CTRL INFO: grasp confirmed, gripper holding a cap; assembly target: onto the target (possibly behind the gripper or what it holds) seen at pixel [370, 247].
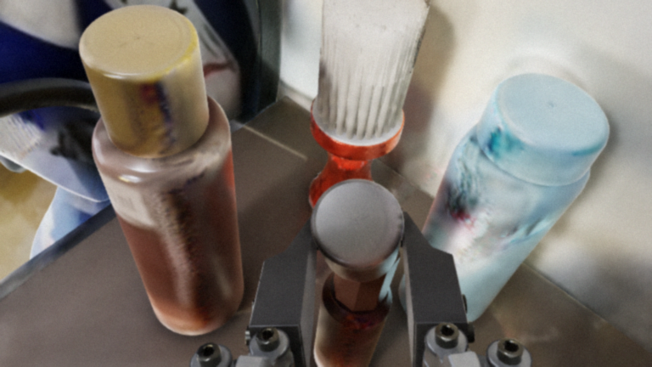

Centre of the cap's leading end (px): (360, 244)
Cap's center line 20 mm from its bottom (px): (357, 232)
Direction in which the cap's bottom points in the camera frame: [0.10, 0.31, 0.95]
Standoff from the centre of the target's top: 6 mm
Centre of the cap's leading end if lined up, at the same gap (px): (372, 239)
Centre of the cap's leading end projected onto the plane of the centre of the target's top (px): (358, 251)
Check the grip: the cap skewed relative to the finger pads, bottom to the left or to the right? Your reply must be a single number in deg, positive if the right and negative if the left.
1
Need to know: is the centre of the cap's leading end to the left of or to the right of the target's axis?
Left
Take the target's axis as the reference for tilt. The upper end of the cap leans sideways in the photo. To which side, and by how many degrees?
Left, 4°
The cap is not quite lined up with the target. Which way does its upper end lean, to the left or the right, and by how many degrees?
To the left, 4°
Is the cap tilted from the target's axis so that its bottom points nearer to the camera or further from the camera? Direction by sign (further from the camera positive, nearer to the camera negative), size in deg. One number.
22
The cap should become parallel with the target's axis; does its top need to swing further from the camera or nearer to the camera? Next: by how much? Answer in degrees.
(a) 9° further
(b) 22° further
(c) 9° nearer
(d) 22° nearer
b
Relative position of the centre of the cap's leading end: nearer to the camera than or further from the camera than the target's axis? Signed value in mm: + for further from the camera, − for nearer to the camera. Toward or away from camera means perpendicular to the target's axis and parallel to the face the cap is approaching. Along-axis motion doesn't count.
-3
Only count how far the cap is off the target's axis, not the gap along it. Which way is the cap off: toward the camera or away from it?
Toward the camera, 3 mm.
